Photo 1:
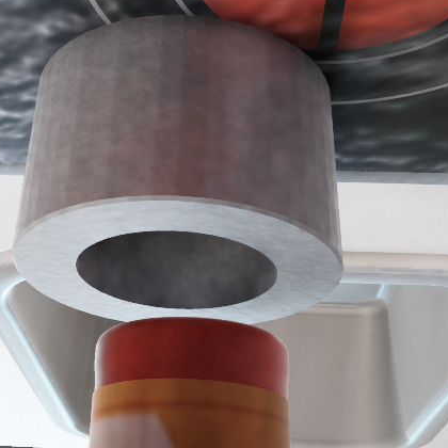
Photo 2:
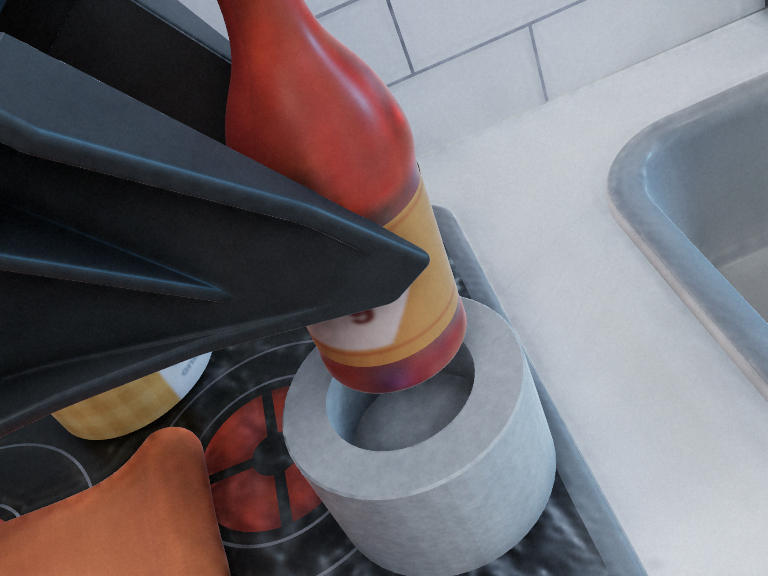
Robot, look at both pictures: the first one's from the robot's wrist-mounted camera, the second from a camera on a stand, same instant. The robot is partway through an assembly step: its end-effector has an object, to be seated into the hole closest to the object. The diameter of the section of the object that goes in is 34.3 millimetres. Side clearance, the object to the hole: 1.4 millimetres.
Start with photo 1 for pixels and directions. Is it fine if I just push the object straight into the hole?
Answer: Not yet. Swing the object's rear end 3 degrees towards the camera, pivoting on its leading end. Move the object 0.3 cm left and 0.4 cm towards the camera. Then push it straight in.
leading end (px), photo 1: (192, 339)
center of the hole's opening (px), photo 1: (176, 273)
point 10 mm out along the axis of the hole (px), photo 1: (173, 327)
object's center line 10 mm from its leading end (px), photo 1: (190, 398)
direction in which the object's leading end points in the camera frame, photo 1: [0.05, -0.83, 0.56]
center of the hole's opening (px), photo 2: (398, 384)
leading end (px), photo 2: (396, 339)
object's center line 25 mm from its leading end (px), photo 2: (364, 260)
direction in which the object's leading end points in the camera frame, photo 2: [0.28, 0.71, 0.64]
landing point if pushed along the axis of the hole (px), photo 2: (410, 368)
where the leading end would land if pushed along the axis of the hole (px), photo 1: (194, 281)
